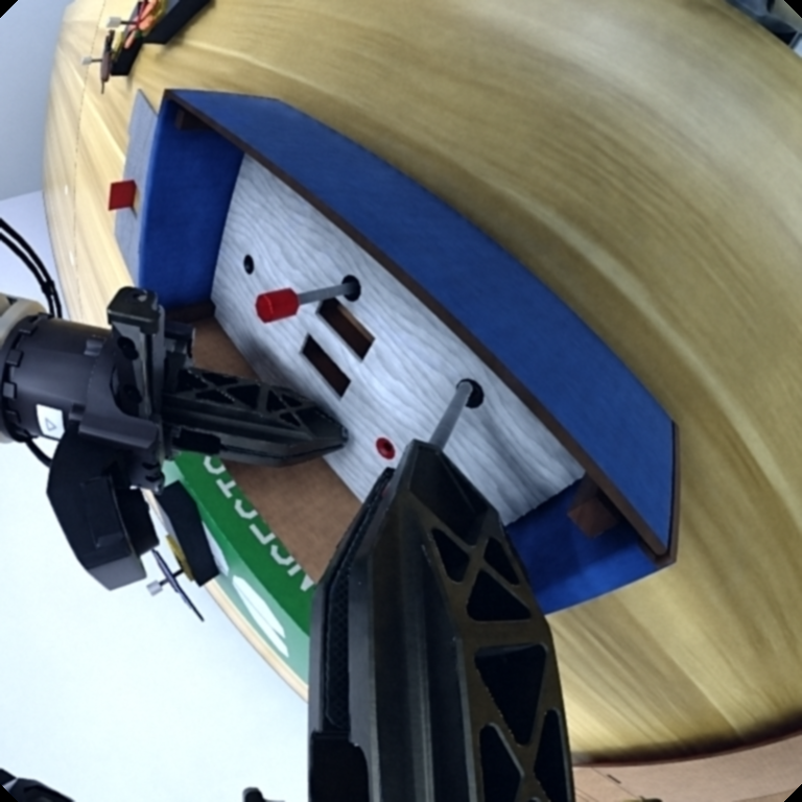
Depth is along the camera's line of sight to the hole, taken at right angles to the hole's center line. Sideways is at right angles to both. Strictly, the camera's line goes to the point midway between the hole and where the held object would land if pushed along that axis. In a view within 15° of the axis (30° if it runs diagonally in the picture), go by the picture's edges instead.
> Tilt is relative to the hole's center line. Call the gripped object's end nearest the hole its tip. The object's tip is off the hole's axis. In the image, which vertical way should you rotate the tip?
Down

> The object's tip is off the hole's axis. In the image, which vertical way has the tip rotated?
Up

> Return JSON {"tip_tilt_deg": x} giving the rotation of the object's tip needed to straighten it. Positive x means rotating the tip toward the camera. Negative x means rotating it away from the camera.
{"tip_tilt_deg": 6.7}

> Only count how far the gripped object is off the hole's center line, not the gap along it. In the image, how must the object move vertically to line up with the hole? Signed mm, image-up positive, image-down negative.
-3 mm

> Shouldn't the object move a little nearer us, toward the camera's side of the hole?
No

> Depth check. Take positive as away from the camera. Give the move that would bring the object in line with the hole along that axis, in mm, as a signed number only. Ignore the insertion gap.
+6
